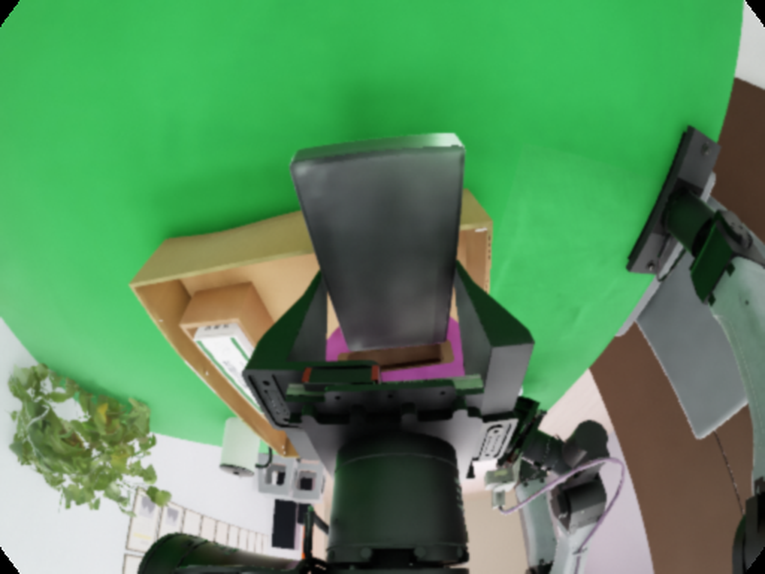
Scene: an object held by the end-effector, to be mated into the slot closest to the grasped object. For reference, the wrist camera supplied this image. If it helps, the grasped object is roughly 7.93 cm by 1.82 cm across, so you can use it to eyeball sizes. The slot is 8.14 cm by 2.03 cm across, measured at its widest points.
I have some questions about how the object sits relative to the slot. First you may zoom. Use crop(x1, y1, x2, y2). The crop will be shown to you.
crop(220, 70, 550, 400)
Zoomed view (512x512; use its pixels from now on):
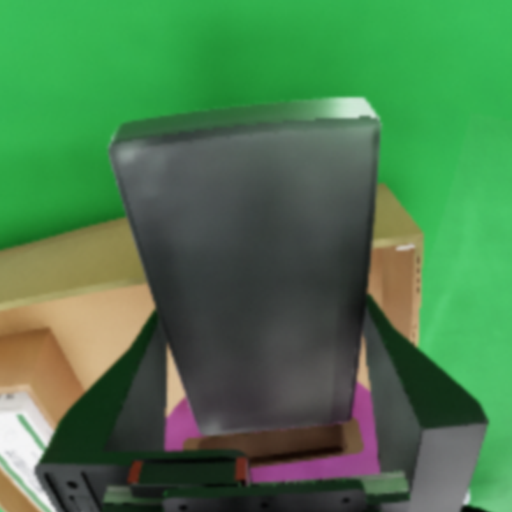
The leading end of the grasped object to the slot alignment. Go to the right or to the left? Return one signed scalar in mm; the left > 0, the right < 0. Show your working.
Leading end at [274, 417], slot at [270, 446]
Gap along the axis ≈ 18.5 mm
Pushed straight in, it lands at [278, 437]
Its miss has a component of 8.9 px to the right
Scale that way ≈ 1.83 px/mm
Offset = 8.9 / 1.83 = 4.9 mm
Final answer: 4.9
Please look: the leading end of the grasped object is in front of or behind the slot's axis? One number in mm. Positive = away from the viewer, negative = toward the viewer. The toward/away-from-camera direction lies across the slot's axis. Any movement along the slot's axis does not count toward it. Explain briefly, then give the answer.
Leading end at [274, 417], slot at [270, 446]
Gap along the axis ≈ 18.5 mm
Pushed straight in, it lands at [278, 437]
Its miss has a component of 7.6 px away from the viewer
Scale that way ≈ 1.48 px/mm
Offset = 7.6 / 1.48 = 5.1 mm
Final answer: 5.1
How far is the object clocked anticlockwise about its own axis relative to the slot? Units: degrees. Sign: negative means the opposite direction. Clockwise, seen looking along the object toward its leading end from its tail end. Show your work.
Across its leading end, its midline runs from [201, 423] to [347, 409]
Matched to the slot, that would run from [201, 424] to [347, 408]
So it's rolled about 1° clockwise
Final answer: -1
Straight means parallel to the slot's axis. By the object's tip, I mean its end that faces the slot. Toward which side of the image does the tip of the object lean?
Left
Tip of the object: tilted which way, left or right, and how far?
2° to the left
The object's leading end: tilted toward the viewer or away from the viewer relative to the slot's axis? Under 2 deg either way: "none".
away
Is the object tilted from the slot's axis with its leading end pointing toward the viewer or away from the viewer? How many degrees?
away, 7 deg
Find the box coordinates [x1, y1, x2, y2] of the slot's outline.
[197, 421, 348, 470]
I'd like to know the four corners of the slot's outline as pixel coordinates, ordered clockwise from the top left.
[197, 440], [342, 421], [348, 451], [197, 470]
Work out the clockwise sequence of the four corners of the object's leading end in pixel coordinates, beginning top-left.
[201, 409], [345, 396], [350, 423], [200, 437]
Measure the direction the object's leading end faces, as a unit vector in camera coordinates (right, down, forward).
[0.09, 0.65, 0.75]
